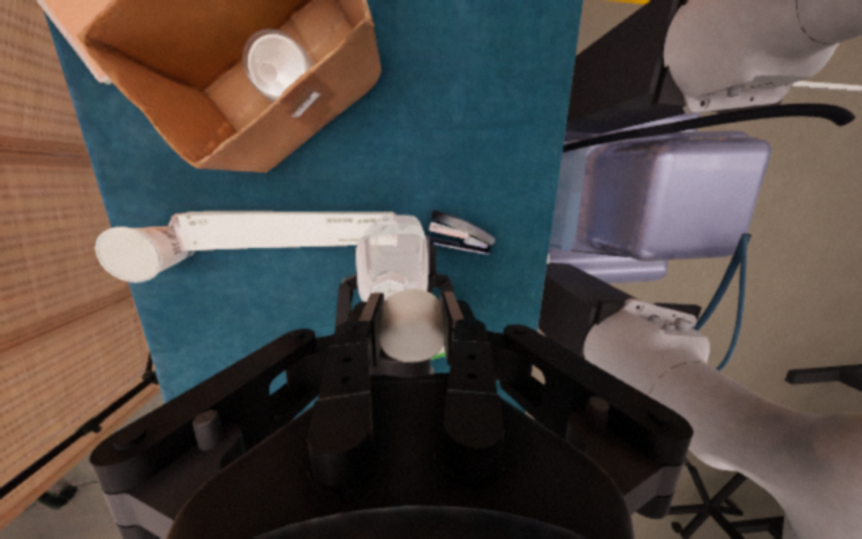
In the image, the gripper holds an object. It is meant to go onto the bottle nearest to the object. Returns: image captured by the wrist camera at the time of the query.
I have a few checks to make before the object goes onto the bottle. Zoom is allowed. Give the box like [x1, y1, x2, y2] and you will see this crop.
[330, 210, 470, 350]
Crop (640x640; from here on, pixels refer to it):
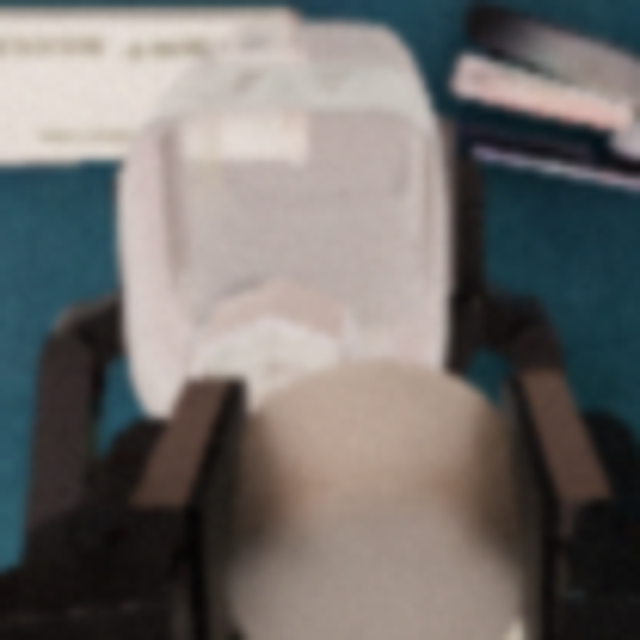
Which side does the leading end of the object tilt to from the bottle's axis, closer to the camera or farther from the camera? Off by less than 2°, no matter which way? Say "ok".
Closer
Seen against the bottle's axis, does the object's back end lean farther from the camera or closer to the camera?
Farther
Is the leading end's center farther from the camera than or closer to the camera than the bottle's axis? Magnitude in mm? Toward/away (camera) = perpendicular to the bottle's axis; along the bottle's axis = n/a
5 mm closer
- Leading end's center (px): (377, 465)
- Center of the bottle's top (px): (275, 409)
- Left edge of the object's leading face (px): (236, 459)
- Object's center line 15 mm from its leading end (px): (376, 562)
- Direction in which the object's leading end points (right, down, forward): [-0.05, -0.58, 0.82]
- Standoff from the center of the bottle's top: 27 mm
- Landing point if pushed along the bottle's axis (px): (374, 379)
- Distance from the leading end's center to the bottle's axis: 14 mm
